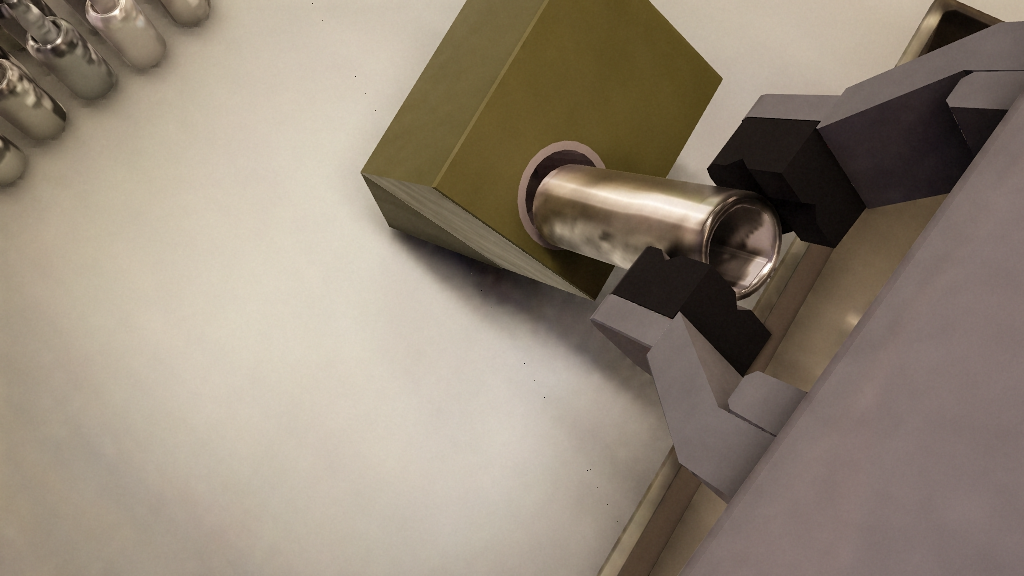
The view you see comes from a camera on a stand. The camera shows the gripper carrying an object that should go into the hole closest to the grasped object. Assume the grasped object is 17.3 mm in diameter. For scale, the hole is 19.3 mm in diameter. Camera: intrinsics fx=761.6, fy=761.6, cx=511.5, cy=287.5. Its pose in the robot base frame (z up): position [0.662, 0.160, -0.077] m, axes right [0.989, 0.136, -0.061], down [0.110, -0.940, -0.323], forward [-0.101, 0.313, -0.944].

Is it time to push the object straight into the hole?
Not yet. Shift the object 2 mm toward the top of the picture. Then push it straight in.

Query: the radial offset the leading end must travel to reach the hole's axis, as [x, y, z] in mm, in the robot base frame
[0.4, 1.7, 0.6]

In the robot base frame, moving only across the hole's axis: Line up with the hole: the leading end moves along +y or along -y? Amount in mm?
2 mm +y

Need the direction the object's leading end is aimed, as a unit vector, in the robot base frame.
[-0.58, 0.41, -0.70]

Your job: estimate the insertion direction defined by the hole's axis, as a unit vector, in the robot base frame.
[-0.58, 0.39, -0.72]
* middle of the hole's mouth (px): [565, 196]
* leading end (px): [566, 205]
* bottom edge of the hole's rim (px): [557, 241]
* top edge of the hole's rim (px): [573, 149]
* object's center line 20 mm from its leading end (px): [625, 219]
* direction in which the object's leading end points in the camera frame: [-0.48, -0.22, 0.85]
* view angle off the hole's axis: 33 deg
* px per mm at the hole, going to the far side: 4.0
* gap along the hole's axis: 2 mm
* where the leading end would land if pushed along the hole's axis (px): [562, 204]
